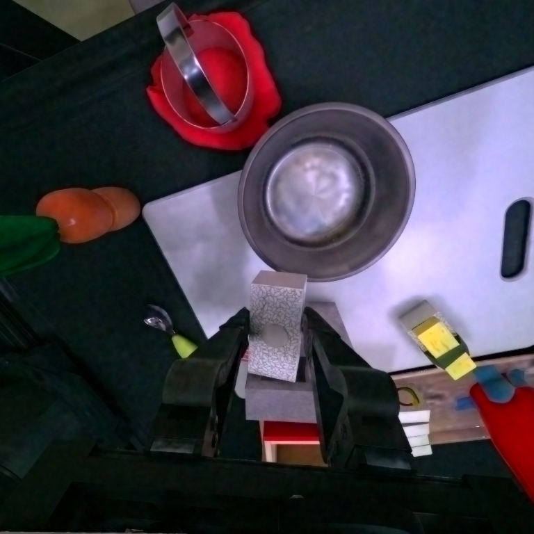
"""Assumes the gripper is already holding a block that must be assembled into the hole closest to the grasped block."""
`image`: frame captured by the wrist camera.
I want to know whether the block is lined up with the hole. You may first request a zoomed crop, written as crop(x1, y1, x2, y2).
crop(190, 250, 350, 410)
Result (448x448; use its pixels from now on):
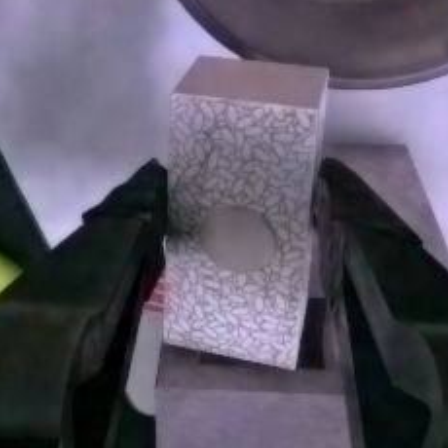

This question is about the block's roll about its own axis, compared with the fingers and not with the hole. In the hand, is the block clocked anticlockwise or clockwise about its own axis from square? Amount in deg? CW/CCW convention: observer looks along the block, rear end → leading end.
Clockwise, 11°

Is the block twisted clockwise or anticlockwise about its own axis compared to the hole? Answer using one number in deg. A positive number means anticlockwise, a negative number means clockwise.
-12

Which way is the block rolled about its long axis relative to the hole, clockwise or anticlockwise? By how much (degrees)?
Clockwise, 12°

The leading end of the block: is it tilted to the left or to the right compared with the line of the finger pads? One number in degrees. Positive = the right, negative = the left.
+3

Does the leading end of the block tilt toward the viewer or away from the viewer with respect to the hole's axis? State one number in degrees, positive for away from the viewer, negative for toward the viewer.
-3

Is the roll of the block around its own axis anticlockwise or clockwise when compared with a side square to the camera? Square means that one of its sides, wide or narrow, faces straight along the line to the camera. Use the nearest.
Clockwise
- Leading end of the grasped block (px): (236, 323)
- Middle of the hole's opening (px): (265, 329)
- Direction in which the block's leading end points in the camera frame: [-0.02, 0.93, 0.37]
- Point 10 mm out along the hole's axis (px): (266, 300)
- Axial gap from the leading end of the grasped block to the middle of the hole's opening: 1.3 mm
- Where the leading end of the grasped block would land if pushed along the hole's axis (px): (236, 327)
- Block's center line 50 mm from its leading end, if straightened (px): (242, 164)
